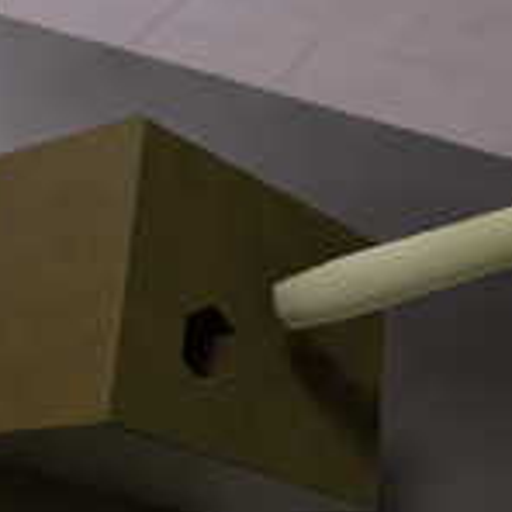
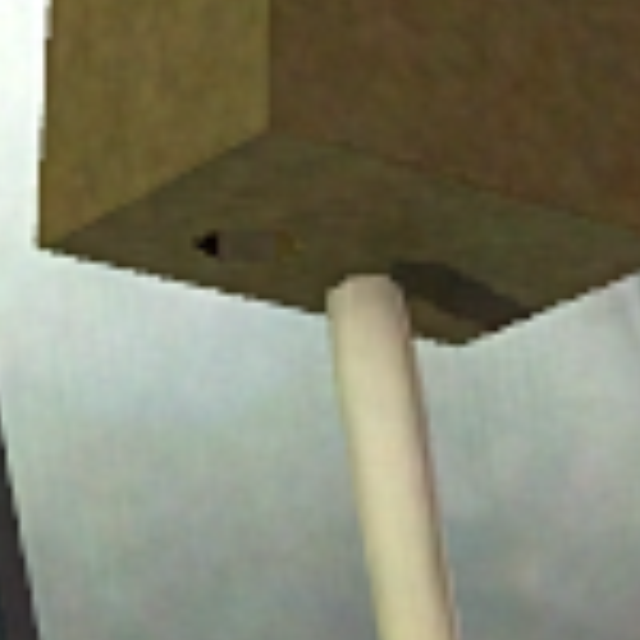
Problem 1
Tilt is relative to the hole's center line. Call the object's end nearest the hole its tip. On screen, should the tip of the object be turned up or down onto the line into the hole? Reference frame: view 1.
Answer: up

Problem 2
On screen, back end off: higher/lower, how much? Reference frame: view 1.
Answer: Higher, 7.3°

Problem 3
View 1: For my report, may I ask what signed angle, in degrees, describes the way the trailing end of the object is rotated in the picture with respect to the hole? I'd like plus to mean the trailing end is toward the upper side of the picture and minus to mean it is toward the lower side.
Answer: +7.3°

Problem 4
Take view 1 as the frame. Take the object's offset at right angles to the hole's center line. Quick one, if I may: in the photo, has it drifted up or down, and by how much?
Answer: Up, 2.9 mm

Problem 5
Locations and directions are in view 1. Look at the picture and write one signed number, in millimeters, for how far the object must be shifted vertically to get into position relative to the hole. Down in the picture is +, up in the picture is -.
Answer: +2.9 mm

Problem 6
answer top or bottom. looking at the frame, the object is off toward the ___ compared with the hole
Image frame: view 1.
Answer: top

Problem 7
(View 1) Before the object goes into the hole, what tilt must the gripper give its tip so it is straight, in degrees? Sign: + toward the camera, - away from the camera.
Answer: -6.7°

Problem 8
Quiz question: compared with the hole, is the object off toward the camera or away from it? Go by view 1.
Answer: Away from it

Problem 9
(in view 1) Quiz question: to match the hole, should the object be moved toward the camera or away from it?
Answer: Toward it
